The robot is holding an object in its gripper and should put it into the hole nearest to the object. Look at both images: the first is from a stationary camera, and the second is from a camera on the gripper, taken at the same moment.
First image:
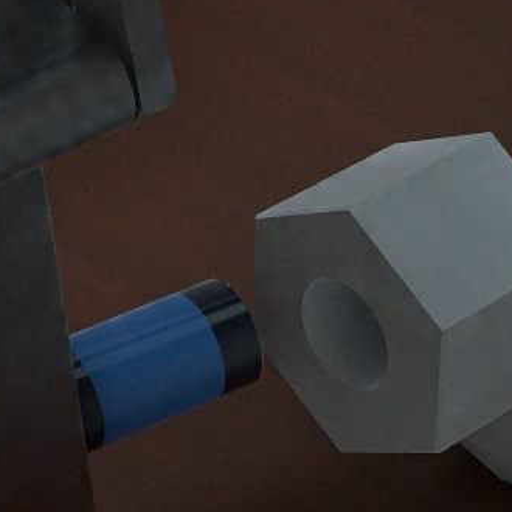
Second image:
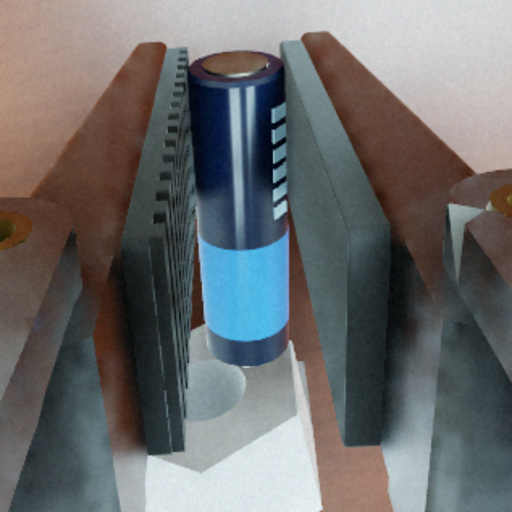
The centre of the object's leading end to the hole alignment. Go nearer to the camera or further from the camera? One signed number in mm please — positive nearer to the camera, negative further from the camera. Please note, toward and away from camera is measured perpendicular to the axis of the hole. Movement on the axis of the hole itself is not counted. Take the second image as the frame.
-2.1
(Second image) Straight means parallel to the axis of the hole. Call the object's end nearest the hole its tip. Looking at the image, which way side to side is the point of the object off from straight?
Left
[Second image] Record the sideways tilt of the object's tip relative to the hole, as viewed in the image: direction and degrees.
Left, 10°
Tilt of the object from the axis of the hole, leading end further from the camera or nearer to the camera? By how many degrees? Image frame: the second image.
0°
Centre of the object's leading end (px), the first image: [244, 326]
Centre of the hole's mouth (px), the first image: [344, 334]
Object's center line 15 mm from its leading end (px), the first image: [141, 368]
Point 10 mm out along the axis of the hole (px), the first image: [286, 367]
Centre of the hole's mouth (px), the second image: [204, 389]
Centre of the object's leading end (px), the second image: [248, 348]
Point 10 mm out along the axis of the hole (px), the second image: [190, 348]
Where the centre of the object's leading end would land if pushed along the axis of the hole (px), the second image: [257, 381]
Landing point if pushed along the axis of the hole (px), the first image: [290, 300]
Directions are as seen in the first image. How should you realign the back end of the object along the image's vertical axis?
Tilt it down
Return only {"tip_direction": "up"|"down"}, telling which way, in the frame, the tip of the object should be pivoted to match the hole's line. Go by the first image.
{"tip_direction": "up"}
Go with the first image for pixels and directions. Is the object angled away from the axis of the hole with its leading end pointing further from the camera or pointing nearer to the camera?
Nearer
